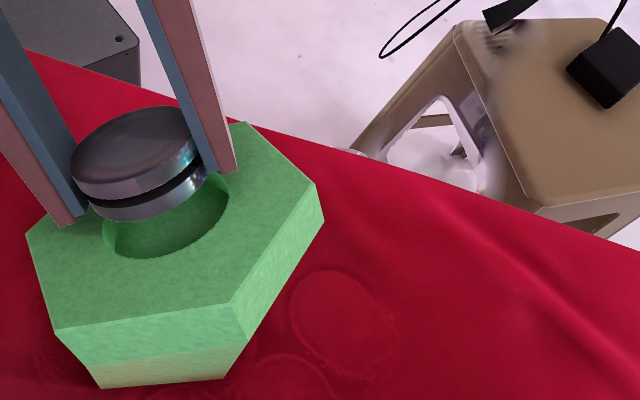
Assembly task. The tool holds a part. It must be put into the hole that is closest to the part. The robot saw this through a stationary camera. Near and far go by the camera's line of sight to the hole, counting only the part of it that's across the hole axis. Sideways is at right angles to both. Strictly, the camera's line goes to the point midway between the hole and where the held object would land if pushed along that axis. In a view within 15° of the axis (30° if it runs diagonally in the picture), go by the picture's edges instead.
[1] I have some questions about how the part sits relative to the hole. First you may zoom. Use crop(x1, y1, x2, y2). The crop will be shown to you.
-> crop(70, 70, 330, 330)
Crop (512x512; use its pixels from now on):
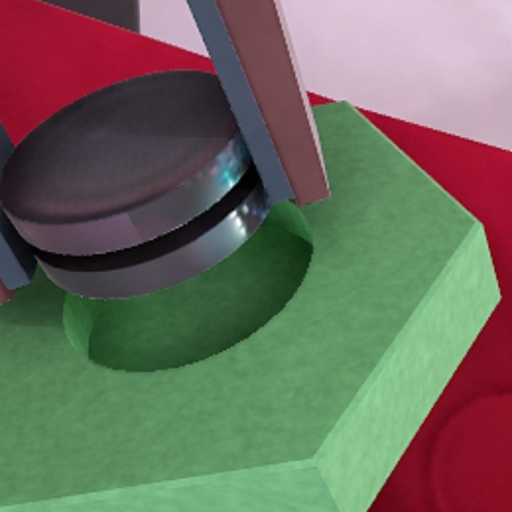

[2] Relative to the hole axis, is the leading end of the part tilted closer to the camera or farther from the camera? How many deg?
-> Closer, 2°

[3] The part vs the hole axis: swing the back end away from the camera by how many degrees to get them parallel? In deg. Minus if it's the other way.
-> -2

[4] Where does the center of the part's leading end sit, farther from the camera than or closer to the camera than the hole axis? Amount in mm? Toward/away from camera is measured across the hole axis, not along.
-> Farther, 5 mm

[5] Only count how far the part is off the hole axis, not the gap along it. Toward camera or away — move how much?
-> 5 mm toward the camera.

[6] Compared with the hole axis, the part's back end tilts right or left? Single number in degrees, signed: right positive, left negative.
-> 0
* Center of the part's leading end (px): [161, 215]
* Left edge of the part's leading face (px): [45, 271]
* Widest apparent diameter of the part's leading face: 250 px
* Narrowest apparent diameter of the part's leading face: 131 px
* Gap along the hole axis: 7 mm
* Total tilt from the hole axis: 2°
